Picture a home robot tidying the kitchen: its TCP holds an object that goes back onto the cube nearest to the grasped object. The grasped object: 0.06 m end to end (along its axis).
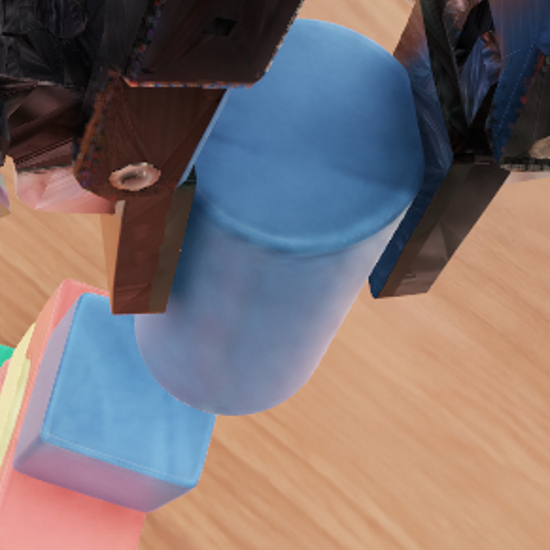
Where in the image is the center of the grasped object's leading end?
(229, 326)
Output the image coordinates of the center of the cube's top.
(140, 387)
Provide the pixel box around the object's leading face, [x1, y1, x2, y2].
[134, 240, 324, 417]
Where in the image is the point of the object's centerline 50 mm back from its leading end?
(284, 175)
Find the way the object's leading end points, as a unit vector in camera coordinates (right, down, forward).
[0.03, 0.33, 0.94]
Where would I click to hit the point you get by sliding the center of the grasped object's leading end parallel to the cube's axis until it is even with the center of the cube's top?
(176, 370)
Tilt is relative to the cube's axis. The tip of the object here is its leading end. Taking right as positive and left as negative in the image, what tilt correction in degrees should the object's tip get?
-12°
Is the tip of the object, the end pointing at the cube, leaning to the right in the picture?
Yes
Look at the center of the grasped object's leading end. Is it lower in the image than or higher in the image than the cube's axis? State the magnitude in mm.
higher, 3 mm
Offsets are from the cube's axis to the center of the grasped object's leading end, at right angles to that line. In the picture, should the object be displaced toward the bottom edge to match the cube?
Yes
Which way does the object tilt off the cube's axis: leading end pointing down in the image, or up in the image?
down
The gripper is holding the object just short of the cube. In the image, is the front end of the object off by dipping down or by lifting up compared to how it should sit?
down
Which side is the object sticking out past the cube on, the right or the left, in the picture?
right
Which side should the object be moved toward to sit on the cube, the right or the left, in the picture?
left
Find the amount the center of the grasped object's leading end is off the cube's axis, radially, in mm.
7 mm
